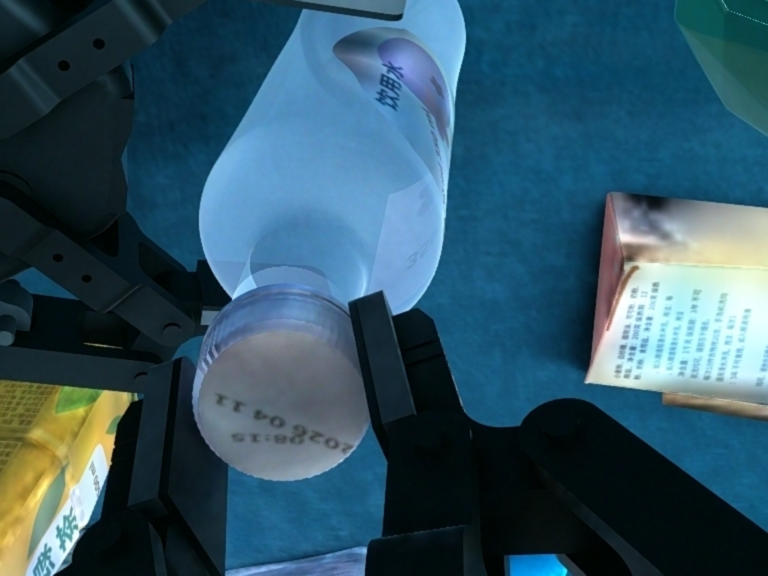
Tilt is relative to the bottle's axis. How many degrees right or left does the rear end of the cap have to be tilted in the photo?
5.1° left.
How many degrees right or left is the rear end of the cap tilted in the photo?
5.1° right.
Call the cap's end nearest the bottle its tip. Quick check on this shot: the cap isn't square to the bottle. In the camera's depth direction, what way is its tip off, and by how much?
Away from the camera, 15.0°
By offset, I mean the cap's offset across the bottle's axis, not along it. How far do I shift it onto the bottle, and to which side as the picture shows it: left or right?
2 mm to the left
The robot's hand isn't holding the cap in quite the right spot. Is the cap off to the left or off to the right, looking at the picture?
It's off to the right.
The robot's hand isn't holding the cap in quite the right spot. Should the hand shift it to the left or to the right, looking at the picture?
It should shift it to the left.
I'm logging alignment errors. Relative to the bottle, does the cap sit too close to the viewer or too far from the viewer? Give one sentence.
It sits too far from the viewer.
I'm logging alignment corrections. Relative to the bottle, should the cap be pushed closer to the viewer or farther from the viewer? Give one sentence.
It should be pushed closer to the viewer.
